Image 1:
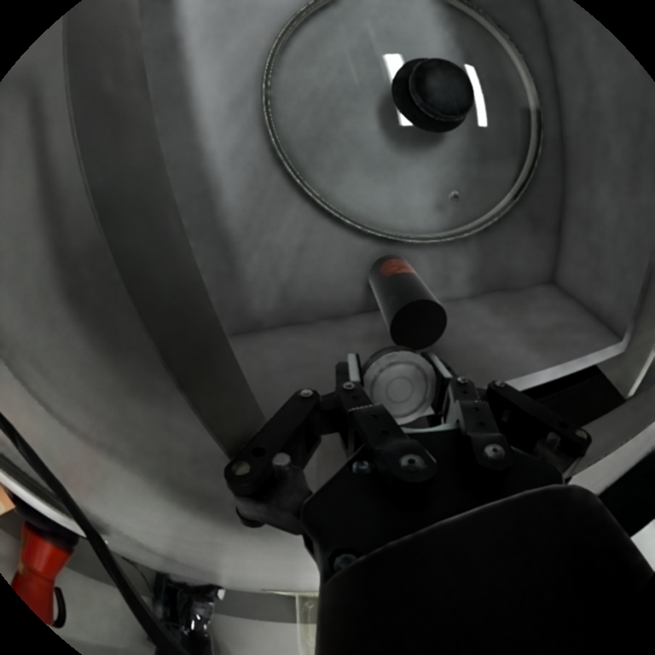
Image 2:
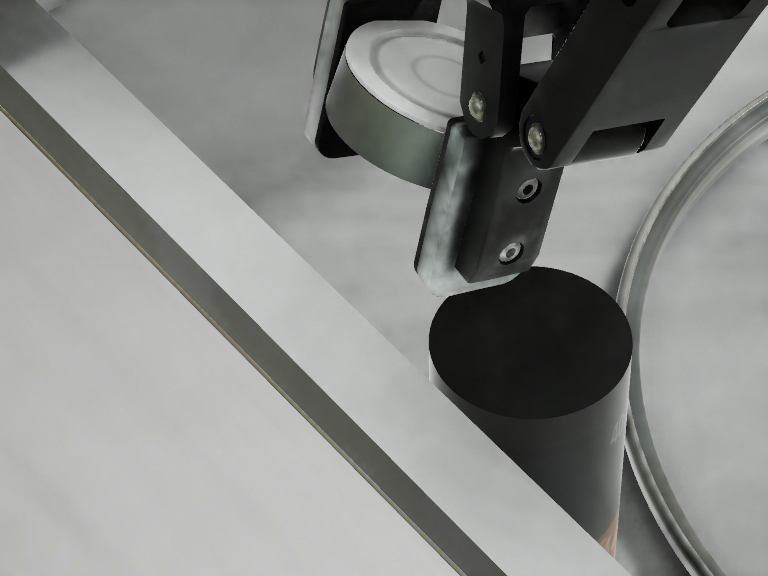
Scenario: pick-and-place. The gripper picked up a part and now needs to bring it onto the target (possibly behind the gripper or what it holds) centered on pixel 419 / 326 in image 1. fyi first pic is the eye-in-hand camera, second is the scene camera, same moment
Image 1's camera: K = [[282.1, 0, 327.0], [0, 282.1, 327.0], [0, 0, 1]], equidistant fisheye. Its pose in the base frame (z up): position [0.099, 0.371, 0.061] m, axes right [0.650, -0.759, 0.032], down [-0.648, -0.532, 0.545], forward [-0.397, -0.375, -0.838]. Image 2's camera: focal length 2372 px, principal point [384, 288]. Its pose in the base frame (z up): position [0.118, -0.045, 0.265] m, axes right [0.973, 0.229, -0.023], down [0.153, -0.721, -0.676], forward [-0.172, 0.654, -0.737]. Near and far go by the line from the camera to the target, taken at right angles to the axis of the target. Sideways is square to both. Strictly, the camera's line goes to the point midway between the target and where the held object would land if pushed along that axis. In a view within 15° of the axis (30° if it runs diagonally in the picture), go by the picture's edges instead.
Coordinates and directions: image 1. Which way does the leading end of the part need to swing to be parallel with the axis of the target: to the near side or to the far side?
near side
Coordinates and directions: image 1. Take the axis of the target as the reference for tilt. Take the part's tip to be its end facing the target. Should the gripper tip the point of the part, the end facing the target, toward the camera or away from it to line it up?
Toward the camera
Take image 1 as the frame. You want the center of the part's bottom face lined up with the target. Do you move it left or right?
right
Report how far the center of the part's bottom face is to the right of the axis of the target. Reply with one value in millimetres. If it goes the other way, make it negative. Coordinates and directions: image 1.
-26.2
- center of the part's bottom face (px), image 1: [394, 381]
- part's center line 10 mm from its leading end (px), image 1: [398, 388]
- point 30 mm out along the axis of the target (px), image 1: [434, 354]
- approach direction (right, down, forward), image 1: [-0.03, -0.55, 0.84]
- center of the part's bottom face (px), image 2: [427, 133]
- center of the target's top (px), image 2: [530, 340]
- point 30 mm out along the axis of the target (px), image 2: [534, 234]
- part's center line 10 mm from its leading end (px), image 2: [444, 89]
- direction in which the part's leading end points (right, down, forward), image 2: [-0.31, 0.79, 0.53]
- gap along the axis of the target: 39.9 mm
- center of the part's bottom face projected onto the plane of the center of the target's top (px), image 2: [429, 276]
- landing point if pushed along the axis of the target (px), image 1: [381, 339]
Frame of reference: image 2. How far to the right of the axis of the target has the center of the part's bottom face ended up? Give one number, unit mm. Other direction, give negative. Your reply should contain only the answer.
-20.3
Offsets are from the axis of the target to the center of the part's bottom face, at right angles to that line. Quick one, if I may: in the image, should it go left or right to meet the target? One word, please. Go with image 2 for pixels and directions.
right
